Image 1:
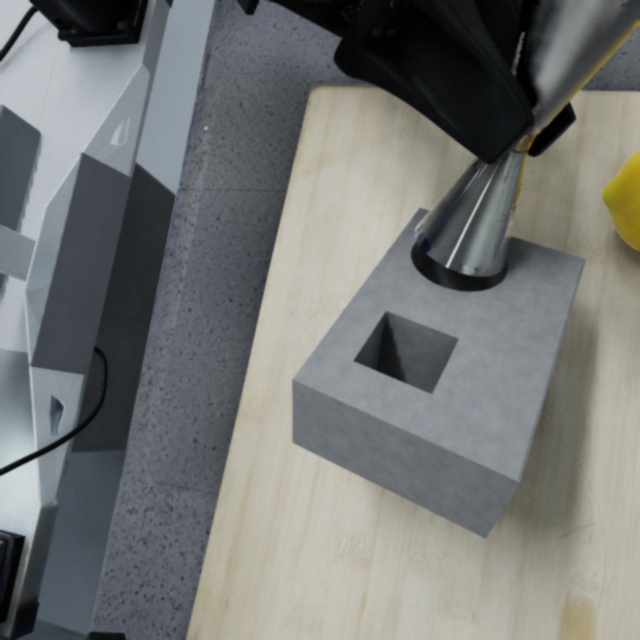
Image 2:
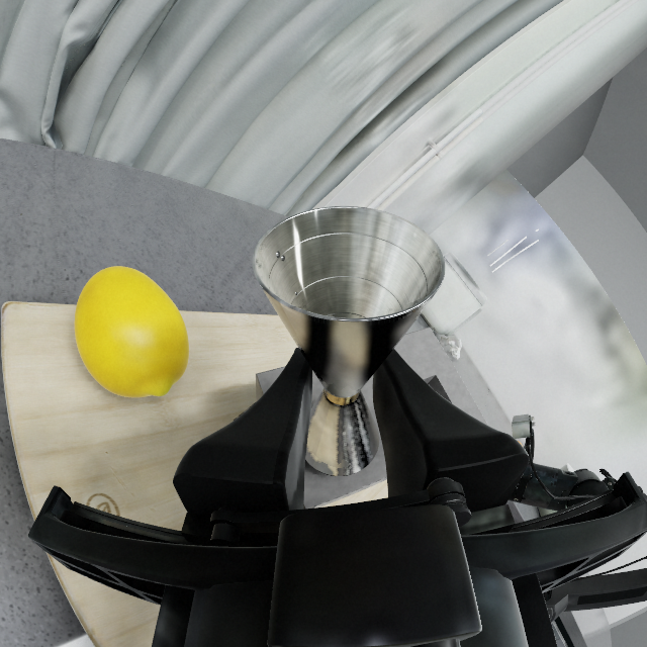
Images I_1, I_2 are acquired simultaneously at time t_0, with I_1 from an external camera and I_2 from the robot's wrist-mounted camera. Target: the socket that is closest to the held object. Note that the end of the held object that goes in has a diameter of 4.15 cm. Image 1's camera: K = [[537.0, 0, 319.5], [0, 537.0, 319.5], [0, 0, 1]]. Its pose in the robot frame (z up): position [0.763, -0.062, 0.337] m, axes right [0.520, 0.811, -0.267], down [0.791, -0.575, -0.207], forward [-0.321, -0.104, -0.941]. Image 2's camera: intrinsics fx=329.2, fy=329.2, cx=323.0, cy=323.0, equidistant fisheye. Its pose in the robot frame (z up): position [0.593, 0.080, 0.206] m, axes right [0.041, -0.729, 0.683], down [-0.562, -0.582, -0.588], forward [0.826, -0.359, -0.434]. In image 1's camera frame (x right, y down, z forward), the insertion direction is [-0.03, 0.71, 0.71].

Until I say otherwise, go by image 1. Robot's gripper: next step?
Swing the held object's tail end 10.1° left and 6.1° towards the camera, pivoting on its leading end. Move the held object 1.3 mm right and 1.4 mm towards the camera. Then push it straight in.
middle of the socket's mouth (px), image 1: (459, 259)
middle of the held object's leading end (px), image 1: (459, 246)
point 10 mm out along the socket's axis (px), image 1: (464, 241)
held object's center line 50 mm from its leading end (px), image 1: (513, 139)
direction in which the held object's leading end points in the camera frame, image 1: [-0.23, 0.71, 0.66]
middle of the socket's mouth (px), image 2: (337, 437)
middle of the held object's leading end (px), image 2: (339, 437)
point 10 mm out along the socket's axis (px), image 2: (341, 432)
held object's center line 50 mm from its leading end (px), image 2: (342, 388)
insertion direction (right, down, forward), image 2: [-0.16, 0.59, 0.79]
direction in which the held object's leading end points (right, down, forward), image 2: [0.02, 0.67, 0.74]
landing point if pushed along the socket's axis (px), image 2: (336, 440)
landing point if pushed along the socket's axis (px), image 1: (456, 256)
